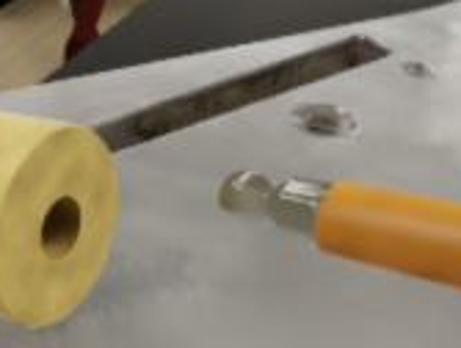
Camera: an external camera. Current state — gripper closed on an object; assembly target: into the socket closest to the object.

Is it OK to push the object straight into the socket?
Not yet. Swing the object's tail end 5° further from the camera, pivoting on its leading end. Shift the object 0.009 m toward the bottom of the picture and 0.001 m further from the camera. Then guide it straight in.

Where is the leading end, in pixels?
[227, 192]

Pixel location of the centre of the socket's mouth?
[61, 228]

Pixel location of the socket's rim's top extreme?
[69, 196]

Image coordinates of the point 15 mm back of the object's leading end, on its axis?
[364, 224]

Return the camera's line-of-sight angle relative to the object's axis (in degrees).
62°

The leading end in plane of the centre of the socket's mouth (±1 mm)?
no

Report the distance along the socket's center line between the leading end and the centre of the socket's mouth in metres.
0.021 m

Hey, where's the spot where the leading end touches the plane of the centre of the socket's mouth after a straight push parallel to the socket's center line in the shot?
[71, 160]
